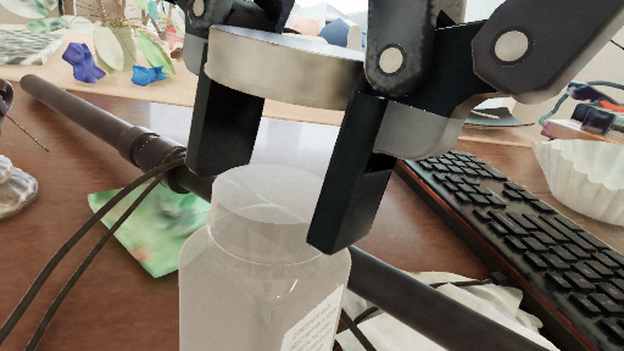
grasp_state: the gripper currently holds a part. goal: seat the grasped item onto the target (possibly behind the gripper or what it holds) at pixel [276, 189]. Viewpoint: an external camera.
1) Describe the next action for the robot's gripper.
Tilt the part's rear end 2° left and 2° closer to the camera, pivoting on its bottom. Then guide it straight on.
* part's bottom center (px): (296, 86)
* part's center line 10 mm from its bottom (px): (304, 45)
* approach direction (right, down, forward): [-0.16, 0.89, 0.43]
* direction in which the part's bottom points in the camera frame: [-0.20, 0.90, 0.38]
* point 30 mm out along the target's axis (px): (289, 87)
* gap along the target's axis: 30.8 mm
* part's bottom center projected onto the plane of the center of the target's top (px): (281, 192)
